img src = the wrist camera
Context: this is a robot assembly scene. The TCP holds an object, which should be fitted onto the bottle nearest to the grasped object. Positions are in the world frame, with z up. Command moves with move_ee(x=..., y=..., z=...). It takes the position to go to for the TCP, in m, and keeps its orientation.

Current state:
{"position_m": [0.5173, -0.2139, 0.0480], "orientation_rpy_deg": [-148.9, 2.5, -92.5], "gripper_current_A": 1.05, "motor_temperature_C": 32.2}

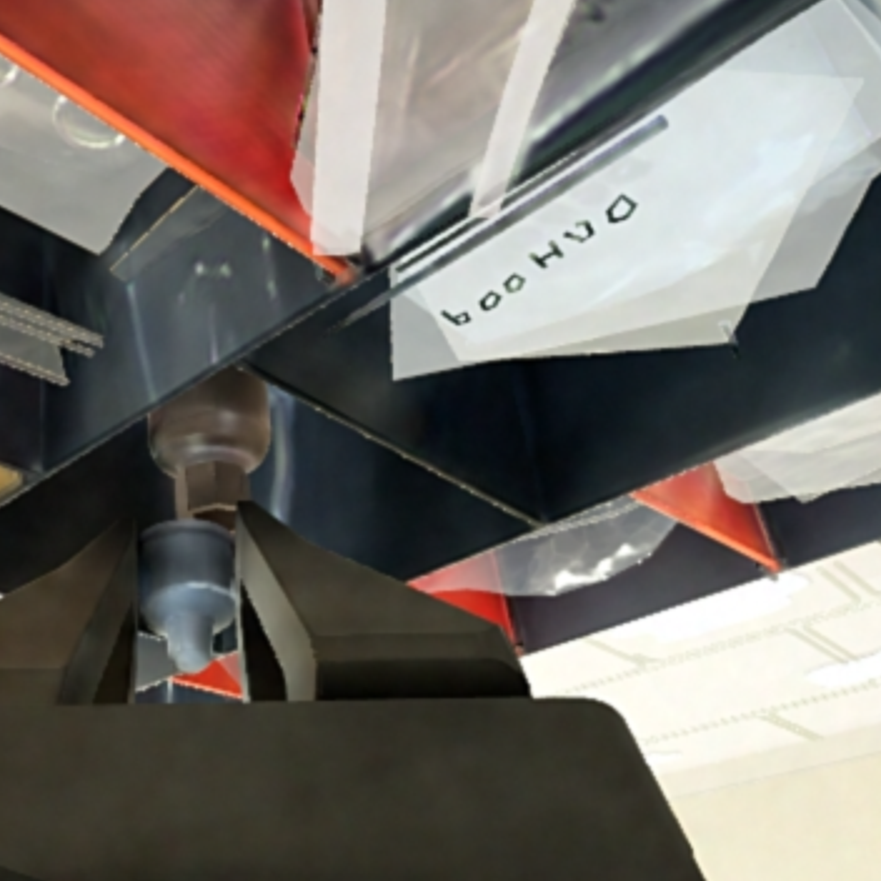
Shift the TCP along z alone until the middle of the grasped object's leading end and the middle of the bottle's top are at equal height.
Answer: move_ee(x=0.5173, y=-0.2139, z=0.0422)

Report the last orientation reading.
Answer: [-148.9, 2.5, -92.5]

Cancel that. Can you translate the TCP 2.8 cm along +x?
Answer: move_ee(x=0.5453, y=-0.2139, z=0.0480)
